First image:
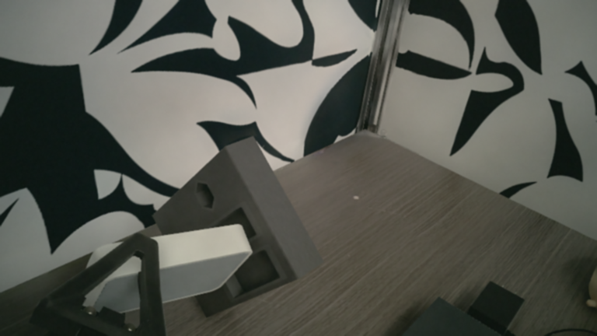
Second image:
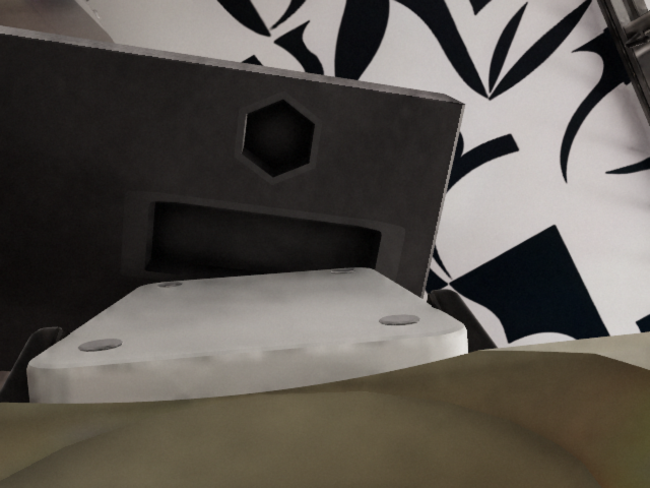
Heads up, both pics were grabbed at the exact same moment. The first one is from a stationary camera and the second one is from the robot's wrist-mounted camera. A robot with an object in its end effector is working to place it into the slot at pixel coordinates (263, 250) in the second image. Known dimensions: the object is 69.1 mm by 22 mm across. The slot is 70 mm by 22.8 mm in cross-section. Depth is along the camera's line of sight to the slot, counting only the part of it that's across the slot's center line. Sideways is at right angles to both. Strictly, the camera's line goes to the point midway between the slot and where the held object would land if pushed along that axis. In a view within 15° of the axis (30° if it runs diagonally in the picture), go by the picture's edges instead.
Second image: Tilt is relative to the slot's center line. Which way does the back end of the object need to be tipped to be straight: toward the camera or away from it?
The back end needs to be tipped away from the camera.
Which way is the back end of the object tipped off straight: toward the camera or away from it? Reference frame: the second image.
The back end is tipped toward the camera.
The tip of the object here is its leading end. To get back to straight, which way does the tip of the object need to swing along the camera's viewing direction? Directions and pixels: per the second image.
Toward the camera
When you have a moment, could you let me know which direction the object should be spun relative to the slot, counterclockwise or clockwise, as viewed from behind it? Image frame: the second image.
Clockwise
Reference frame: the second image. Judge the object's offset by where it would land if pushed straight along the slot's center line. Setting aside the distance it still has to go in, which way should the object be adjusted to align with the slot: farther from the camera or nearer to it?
Nearer
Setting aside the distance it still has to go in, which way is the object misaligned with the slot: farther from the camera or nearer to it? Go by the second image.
Farther
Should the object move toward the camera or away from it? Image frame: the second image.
toward
